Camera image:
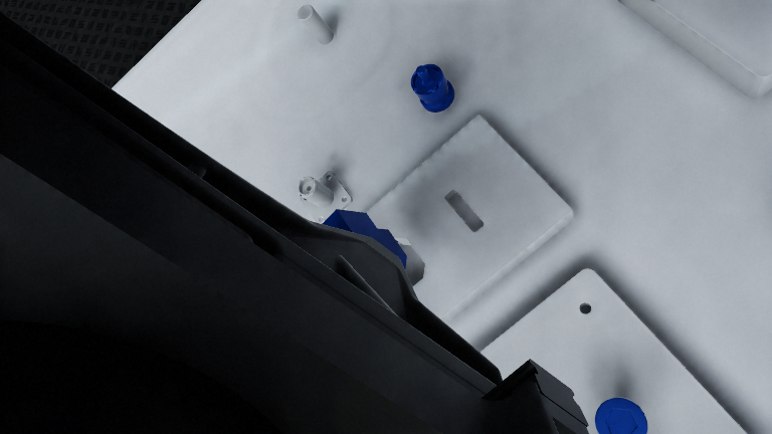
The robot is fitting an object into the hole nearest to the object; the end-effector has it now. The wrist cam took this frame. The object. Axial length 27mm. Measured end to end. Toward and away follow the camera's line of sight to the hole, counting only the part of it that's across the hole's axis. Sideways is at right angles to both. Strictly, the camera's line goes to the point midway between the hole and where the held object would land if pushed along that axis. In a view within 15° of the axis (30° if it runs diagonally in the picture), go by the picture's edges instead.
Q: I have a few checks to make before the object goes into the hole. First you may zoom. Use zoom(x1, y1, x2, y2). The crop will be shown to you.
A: zoom(340, 220, 450, 330)
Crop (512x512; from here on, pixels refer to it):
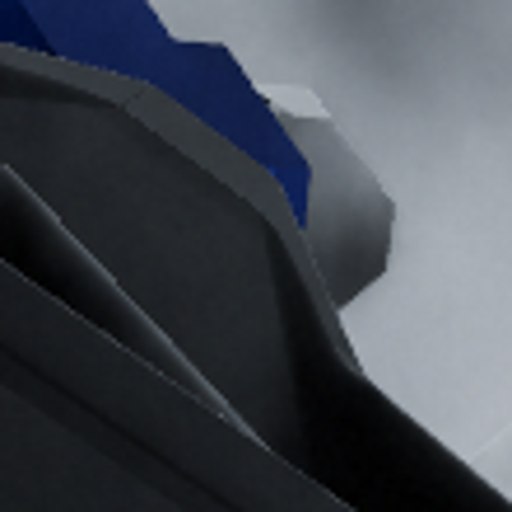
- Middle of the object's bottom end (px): (227, 143)
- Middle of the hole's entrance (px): (299, 188)
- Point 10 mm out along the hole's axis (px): (251, 160)
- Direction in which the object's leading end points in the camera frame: [0.51, 0.06, 0.86]
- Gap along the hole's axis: 15 mm
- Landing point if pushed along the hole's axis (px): (299, 185)

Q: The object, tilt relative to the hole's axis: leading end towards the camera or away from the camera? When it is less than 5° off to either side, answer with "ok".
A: ok

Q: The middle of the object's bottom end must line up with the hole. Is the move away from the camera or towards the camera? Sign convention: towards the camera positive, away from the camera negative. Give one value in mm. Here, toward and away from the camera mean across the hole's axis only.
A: 0
